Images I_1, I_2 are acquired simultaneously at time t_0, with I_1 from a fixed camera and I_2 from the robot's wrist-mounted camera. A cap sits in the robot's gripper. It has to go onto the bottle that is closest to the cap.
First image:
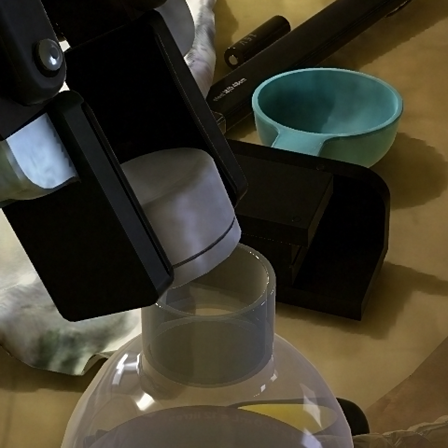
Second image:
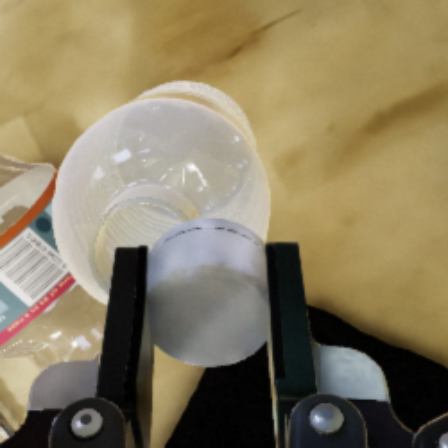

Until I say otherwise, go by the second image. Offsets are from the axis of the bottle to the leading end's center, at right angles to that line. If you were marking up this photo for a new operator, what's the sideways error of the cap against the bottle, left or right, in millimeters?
Right, 15.4 mm
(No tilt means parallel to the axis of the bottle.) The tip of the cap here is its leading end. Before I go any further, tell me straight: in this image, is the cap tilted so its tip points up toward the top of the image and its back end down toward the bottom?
Yes
